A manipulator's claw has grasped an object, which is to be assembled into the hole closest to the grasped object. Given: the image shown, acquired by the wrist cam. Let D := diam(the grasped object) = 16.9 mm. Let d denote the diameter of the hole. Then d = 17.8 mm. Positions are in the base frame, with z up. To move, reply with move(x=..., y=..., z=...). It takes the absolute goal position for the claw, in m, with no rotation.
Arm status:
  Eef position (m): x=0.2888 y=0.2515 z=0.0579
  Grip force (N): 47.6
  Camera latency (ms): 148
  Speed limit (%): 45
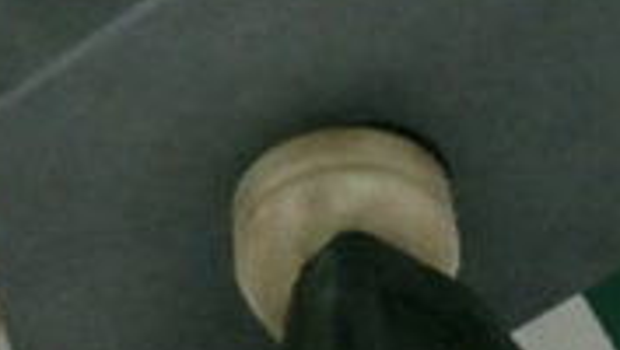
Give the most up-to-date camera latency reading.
148 ms

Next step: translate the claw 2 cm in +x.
move(x=0.3088, y=0.2515, z=0.0579)
